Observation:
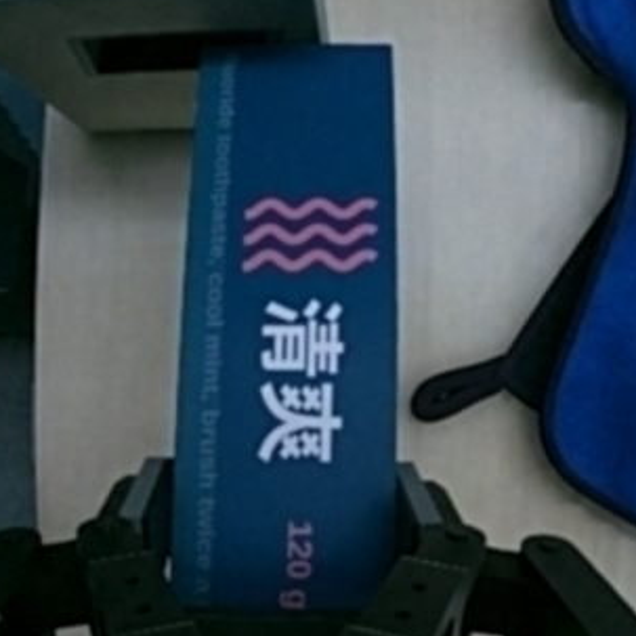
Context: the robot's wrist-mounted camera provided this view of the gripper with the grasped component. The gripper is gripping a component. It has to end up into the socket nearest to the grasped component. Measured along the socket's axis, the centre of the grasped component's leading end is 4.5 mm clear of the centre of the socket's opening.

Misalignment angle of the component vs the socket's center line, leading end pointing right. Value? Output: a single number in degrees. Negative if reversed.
+1
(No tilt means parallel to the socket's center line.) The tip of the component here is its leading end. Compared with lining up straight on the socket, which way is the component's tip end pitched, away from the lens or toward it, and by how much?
Away from the lens, 13°
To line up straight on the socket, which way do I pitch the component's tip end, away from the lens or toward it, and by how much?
Toward the lens, 13°
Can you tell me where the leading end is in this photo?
(292, 70)
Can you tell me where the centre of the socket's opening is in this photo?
(175, 53)
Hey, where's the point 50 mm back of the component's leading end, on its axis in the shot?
(286, 225)
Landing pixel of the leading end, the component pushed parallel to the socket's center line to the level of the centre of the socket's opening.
(292, 55)
